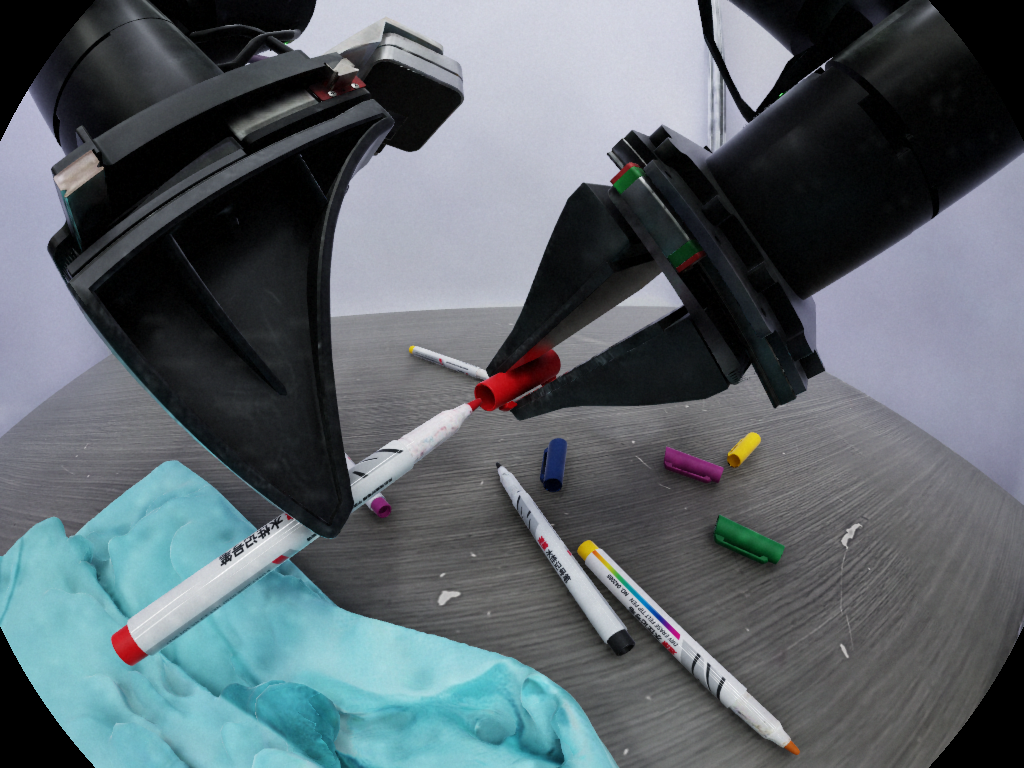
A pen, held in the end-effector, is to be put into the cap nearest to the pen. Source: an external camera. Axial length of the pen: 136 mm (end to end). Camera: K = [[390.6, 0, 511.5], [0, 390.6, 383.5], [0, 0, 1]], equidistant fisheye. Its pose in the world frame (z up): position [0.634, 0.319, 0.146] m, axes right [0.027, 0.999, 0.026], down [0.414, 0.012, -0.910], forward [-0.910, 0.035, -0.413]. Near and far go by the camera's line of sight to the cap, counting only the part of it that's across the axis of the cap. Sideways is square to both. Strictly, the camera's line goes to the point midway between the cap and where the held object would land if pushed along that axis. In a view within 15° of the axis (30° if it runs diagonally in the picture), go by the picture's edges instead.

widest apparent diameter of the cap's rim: 26 px
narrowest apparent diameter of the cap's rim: 17 px

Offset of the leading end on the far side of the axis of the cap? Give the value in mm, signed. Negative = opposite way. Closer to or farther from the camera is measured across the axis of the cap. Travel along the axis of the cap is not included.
0.3

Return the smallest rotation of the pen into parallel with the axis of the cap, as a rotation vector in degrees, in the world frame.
[-3, -3, -2]
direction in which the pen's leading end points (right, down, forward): [0.59, -0.42, 0.69]

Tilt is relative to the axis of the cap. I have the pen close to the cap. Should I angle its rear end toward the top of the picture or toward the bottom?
Top

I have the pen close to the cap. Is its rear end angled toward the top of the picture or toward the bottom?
Bottom

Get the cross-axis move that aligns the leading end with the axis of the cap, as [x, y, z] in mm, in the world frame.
[0.1, 0.1, 0.3]
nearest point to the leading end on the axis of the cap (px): [481, 399]
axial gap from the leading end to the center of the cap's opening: 1.7 mm
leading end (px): [481, 399]
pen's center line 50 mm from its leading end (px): [366, 479]
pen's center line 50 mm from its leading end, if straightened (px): [358, 465]
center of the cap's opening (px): [484, 397]
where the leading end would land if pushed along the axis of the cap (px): [484, 398]
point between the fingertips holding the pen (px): [350, 488]
